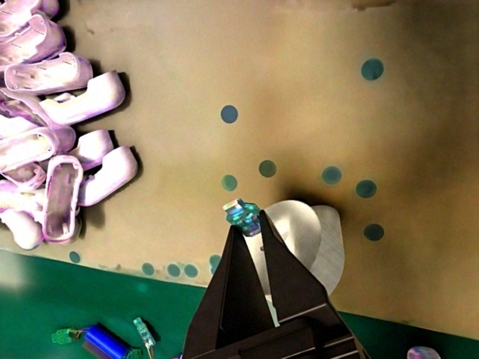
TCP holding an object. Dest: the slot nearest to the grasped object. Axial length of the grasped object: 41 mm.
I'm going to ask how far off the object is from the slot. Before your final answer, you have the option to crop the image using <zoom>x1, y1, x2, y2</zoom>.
<zoom>160, 130, 320, 290</zoom>
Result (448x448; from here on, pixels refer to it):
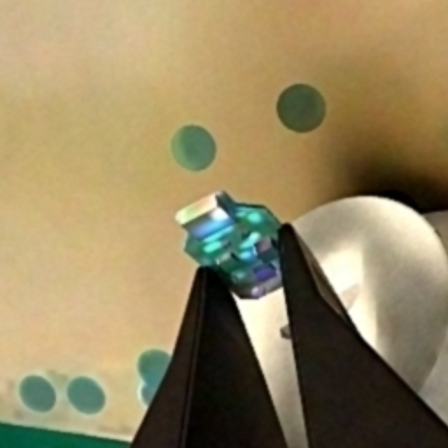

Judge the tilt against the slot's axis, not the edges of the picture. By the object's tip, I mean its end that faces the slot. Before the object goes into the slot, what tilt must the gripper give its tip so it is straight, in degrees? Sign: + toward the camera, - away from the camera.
+11.8°

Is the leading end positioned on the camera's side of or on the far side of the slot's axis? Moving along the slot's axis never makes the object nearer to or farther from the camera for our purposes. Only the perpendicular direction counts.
Camera's side

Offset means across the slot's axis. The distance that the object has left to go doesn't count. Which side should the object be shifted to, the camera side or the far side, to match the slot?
The far side, 3.8 mm.
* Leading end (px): x=283, y=286
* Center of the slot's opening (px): x=321, y=317
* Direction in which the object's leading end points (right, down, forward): [0.49, 0.54, 0.69]
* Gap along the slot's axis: 19.9 mm
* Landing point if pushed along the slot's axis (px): x=331, y=322
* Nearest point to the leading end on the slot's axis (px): x=273, y=281
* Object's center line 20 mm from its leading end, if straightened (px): x=229, y=246
